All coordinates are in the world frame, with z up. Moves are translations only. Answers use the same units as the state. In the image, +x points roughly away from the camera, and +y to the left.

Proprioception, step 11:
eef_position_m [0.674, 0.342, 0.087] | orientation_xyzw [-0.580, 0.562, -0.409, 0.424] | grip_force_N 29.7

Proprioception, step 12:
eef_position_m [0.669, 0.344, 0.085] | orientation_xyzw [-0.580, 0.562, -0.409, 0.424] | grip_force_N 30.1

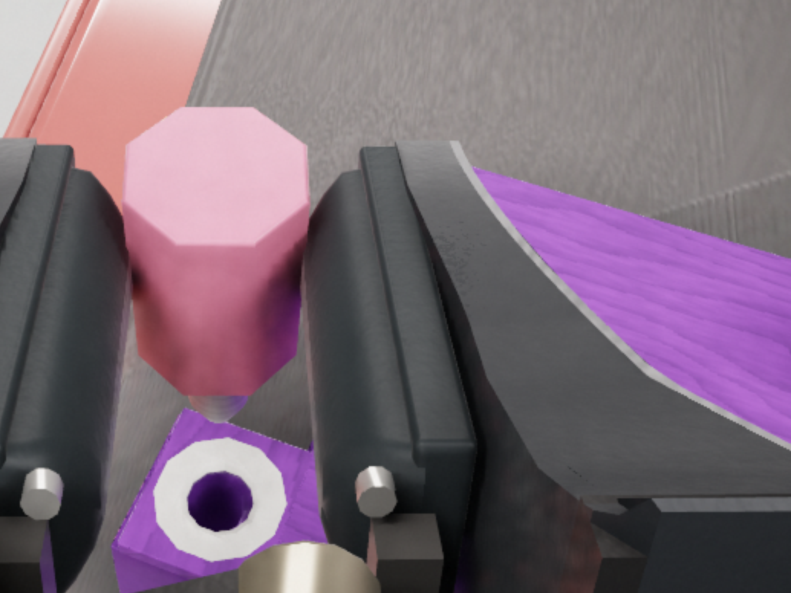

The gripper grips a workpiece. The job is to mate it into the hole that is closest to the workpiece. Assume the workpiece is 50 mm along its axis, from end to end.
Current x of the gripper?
0.669 m

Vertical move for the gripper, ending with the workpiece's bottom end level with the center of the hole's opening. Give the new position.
[0.669, 0.344, 0.067]

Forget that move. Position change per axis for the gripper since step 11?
[-0.005, 0.002, -0.002]
